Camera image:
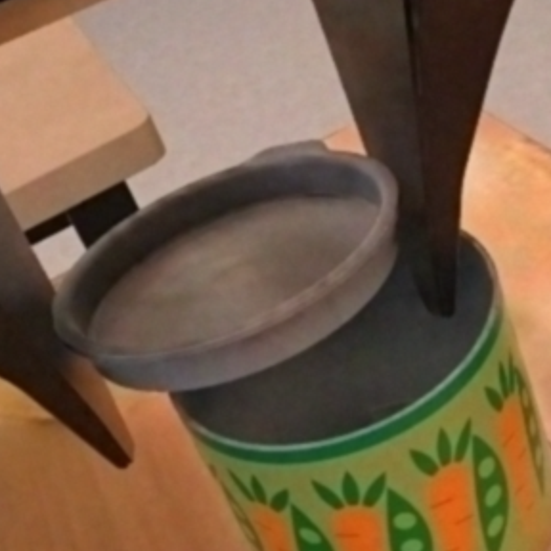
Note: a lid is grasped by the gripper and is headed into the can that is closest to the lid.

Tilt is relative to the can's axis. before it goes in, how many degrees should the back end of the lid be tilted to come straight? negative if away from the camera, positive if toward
+6°

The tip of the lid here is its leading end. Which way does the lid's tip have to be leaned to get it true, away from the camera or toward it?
Away

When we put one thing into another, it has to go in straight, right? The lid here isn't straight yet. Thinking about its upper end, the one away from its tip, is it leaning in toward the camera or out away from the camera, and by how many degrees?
Out away from the camera, 6 degrees.

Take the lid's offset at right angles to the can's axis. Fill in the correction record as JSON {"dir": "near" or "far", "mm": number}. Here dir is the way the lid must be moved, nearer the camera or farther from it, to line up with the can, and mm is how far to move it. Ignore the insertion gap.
{"dir": "near", "mm": 4.3}

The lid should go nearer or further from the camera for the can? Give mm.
Nearer, 4.3 mm.

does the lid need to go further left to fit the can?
no

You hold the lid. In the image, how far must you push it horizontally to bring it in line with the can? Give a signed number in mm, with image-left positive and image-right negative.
-11.8 mm
